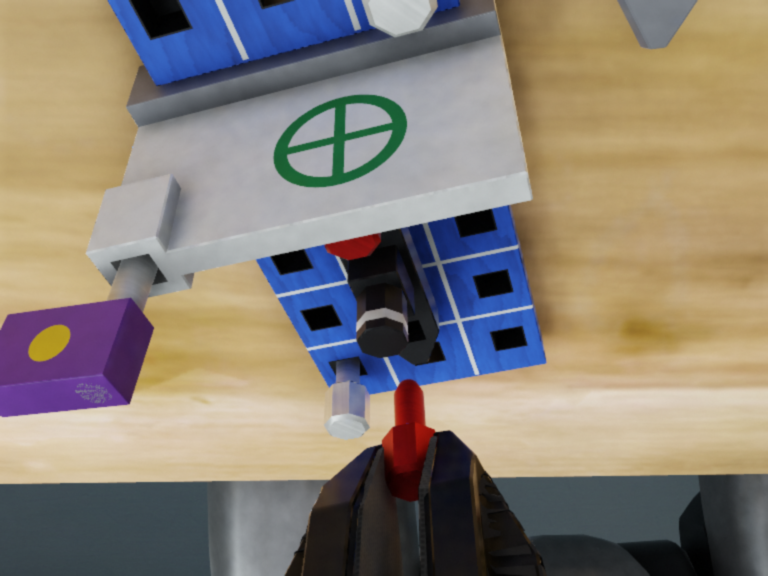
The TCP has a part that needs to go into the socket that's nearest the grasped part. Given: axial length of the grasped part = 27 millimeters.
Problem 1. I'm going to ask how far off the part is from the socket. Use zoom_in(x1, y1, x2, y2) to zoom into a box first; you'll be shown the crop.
zoom_in(270, 206, 640, 576)
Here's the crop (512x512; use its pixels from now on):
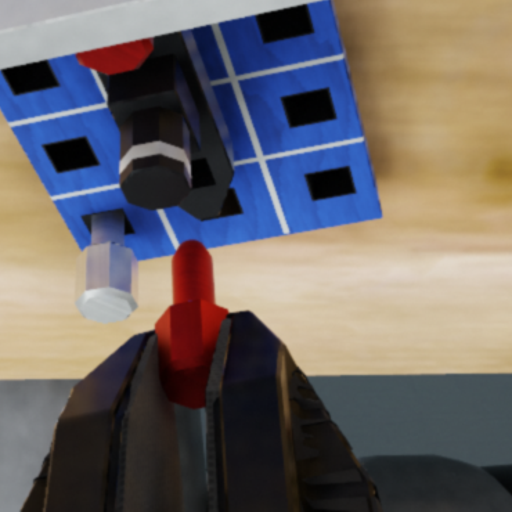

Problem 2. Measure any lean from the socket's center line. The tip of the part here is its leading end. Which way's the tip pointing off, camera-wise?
Away from the camera.

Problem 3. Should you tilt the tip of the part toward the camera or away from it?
toward

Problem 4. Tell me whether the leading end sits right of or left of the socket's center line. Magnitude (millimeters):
Left, 0.2 mm

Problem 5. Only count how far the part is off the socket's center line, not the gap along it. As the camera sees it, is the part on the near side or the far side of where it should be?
the near side
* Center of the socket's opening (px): (189, 175)
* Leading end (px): (191, 247)
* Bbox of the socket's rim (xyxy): [162, 157, 216, 192]
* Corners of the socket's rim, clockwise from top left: (162, 165), (205, 157), (216, 184), (174, 192)
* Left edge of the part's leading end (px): (174, 248)
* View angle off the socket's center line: 50.6°
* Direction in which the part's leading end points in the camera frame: [-0.01, -0.63, 0.78]
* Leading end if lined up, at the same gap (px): (193, 277)
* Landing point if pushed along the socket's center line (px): (187, 145)
